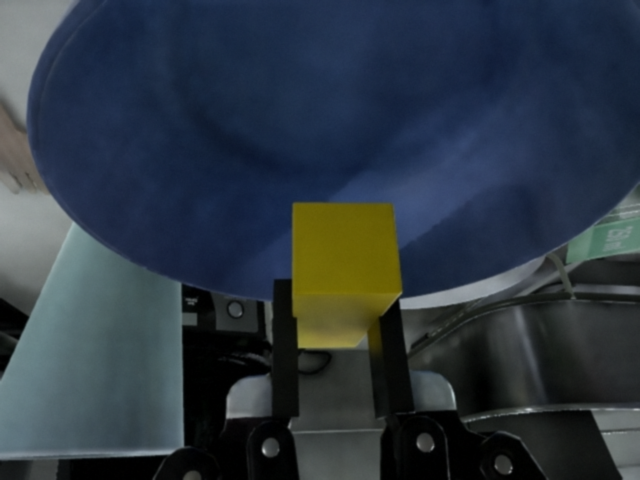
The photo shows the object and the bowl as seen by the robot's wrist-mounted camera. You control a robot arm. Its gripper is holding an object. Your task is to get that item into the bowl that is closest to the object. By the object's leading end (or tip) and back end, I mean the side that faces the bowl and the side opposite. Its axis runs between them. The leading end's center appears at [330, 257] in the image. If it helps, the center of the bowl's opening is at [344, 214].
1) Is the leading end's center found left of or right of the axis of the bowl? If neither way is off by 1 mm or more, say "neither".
left
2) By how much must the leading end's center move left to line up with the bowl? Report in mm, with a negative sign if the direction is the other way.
-5
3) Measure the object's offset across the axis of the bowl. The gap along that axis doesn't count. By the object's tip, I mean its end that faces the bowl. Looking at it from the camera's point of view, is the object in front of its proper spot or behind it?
behind
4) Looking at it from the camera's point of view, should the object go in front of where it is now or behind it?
front
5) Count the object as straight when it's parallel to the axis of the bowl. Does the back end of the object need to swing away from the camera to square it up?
No
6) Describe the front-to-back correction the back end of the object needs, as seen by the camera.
Leaning toward the camera
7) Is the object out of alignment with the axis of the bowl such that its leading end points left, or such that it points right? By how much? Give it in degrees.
right, 1°
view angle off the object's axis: 69°
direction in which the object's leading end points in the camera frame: [-0.02, -0.92, 0.39]
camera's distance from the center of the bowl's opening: 13.2 cm
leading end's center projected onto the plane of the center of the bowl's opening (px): [329, 239]
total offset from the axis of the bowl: 17 mm
